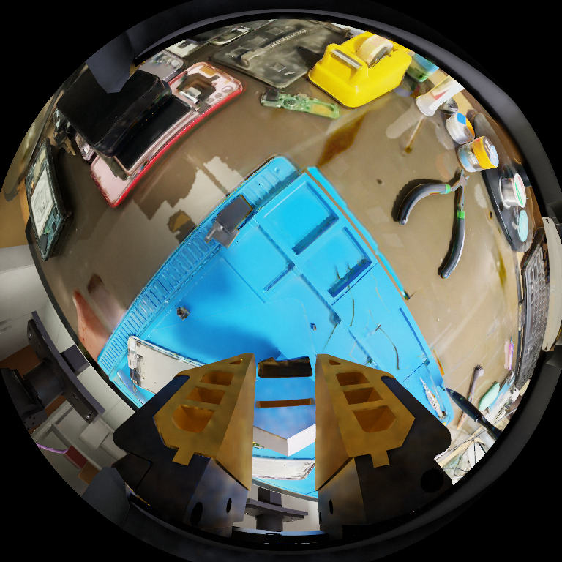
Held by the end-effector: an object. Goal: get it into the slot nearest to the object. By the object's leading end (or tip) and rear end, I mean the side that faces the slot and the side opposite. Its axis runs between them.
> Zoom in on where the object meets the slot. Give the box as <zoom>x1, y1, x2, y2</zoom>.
<zoom>240, 320, 360, 440</zoom>
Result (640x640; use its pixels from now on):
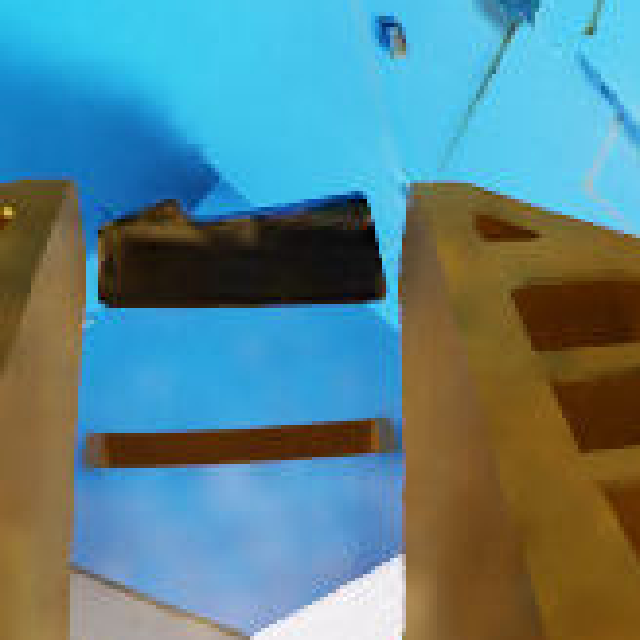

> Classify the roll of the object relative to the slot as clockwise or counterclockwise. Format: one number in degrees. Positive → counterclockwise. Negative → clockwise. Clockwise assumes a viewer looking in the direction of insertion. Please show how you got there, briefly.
Across its leading end, its midline runs from (102, 304) to (384, 298)
Matched to the slot, that would run from (101, 307) to (383, 295)
So it's rolled about 3° clockwise
Final answer: -3

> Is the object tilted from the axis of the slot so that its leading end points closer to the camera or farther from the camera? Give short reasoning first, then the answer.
If it were straight, the object would be seen about 52° from end-on
It's seen about 60° from end-on
Its rear end leans 60 - 52 = 8° farther from the camera, so its leading end points closer to the camera
Final answer: Closer

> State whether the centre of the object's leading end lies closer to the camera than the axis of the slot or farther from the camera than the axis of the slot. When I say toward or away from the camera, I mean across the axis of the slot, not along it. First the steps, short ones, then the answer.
Leading end at (243, 304), slot at (239, 446)
Gap along the axis ≈ 24.5 mm
Pushed straight in, it lands at (251, 478)
Its miss has a component of 32.7 px closer to the camera
Scale that way ≈ 6.43 px/mm
Offset = 32.7 / 6.43 = 5.1 mm
Final answer: Closer

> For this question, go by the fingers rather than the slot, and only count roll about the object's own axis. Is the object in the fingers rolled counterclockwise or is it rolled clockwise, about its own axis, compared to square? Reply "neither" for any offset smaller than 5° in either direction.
neither

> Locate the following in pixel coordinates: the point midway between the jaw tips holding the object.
(243, 214)

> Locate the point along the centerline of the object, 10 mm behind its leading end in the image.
(240, 209)

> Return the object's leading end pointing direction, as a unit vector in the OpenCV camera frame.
[0.03, 1.00, 0.05]
